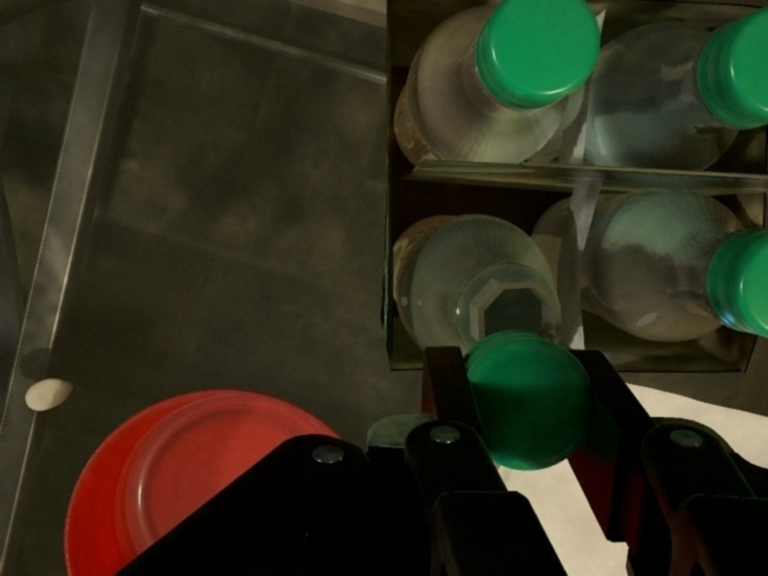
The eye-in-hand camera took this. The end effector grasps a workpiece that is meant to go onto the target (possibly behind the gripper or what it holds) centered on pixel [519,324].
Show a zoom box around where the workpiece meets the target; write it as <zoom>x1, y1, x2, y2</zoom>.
<zoom>380, 170, 680, 470</zoom>
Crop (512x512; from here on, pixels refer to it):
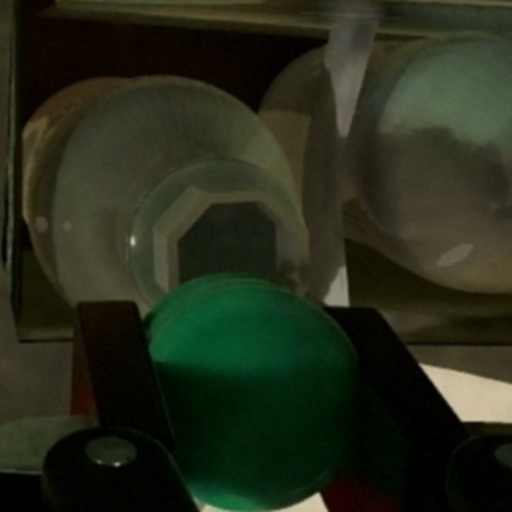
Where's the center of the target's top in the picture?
[238, 262]
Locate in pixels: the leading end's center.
[228, 375]
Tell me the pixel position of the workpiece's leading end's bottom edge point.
[227, 479]
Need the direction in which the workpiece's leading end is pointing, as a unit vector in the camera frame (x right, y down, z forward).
[-0.01, -0.06, 1.00]
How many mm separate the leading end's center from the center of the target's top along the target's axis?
Can't tell exactly from nearly end-on: roughly 1 to 20 mm. A side view would settle it.
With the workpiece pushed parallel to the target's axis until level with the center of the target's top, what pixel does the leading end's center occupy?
[202, 347]
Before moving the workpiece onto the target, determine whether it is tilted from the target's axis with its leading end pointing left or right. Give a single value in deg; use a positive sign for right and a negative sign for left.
2
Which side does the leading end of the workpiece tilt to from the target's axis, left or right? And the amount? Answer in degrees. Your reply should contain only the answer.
Right, 2 deg
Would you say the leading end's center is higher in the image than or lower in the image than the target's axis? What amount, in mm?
Lower, 11 mm
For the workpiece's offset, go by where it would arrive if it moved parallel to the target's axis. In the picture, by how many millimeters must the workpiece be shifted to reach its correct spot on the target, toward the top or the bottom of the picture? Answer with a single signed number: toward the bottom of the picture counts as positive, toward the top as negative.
-11 mm
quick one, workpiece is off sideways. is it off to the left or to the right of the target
to the left
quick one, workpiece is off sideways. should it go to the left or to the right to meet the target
to the right
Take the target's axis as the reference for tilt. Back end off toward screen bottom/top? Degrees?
Toward screen top, 2°
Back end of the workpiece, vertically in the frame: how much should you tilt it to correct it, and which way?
2°, down
